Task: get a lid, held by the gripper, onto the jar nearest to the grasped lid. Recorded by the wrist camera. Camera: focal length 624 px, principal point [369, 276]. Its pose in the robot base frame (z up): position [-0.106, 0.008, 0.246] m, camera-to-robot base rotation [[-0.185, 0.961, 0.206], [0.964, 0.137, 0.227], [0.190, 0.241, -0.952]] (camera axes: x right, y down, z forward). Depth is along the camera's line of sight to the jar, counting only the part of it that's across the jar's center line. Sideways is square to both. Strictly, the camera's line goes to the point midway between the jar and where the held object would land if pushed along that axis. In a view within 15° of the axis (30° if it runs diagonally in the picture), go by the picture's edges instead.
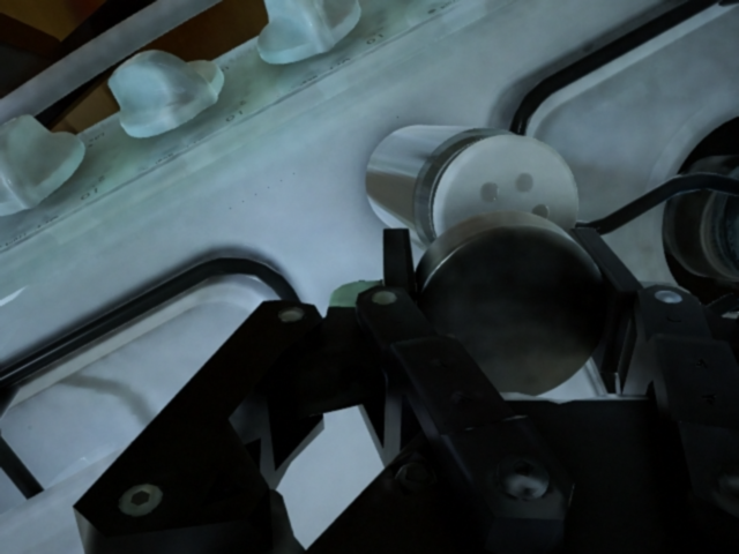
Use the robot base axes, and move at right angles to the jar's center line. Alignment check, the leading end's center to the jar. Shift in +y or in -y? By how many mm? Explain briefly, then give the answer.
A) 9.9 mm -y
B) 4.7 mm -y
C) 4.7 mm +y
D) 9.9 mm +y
Move down in the image ≈ -20.0 mm, along [0.96, -0.29, 0.00]
Move away from the camera ≈ -1.1 mm, along [0.29, 0.96, 0.00]
y: -20.0 × -0.29 + -1.1 × 0.96 = 4.7 mm
So: C
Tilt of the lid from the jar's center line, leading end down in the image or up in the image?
Up
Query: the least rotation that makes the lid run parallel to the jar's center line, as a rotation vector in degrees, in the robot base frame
[-9, -9, 0]
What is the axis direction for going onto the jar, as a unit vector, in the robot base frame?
[0.00, 0.00, -1.00]
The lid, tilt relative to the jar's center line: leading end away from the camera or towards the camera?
Away
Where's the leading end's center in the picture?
[498, 295]
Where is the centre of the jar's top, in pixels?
[511, 212]
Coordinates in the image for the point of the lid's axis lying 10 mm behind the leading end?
[507, 312]
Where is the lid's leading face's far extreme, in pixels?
[571, 333]
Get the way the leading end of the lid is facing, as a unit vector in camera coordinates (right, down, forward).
[-0.01, -0.36, 0.93]
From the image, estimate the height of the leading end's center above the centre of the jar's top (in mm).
13.9
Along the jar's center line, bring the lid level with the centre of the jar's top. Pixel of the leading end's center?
[478, 281]
